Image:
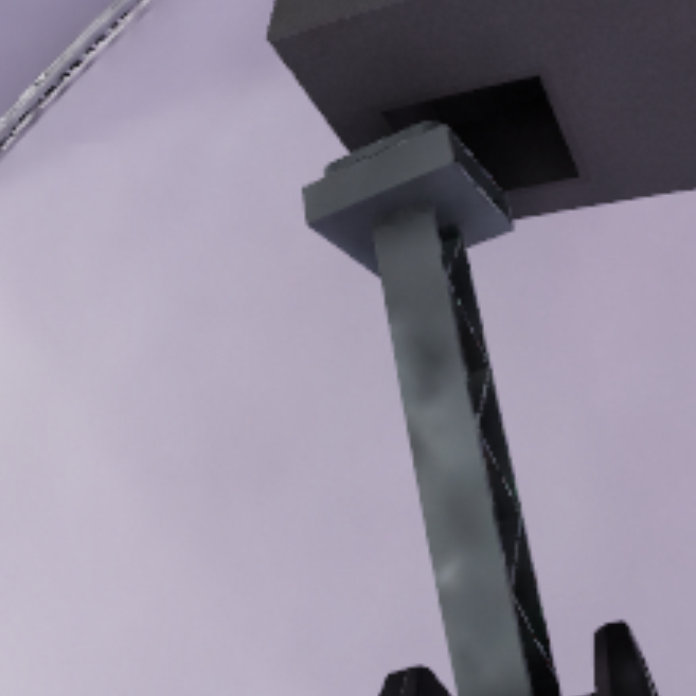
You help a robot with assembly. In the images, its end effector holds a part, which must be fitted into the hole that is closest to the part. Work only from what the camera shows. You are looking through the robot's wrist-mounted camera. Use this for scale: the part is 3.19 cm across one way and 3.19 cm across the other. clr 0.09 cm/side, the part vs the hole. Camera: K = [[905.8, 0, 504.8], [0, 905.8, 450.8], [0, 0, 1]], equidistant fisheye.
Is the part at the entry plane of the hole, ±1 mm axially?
No

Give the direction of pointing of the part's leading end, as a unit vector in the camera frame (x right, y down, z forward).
[-0.20, -0.94, 0.27]

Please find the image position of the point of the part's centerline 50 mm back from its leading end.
[446, 392]

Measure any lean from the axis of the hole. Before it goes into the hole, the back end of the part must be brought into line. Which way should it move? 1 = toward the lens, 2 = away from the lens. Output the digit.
1

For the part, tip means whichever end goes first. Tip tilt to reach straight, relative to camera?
5° away from the camera.

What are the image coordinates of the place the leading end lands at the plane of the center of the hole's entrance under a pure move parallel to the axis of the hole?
[407, 139]

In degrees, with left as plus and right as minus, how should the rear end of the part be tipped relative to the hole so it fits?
+12°

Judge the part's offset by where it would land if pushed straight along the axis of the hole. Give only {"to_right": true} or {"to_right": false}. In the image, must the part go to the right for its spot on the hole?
{"to_right": true}

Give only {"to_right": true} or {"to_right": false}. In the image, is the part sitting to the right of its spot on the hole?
{"to_right": false}

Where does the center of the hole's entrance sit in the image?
[484, 144]

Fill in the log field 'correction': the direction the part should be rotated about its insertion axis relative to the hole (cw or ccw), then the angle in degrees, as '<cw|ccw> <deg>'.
cw 4

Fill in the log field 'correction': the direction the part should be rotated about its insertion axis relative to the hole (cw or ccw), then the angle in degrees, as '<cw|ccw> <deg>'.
cw 4

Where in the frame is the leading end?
[404, 171]

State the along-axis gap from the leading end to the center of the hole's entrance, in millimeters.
9.1 mm

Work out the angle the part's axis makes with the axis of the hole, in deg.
13 deg

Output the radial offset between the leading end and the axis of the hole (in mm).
16.6 mm
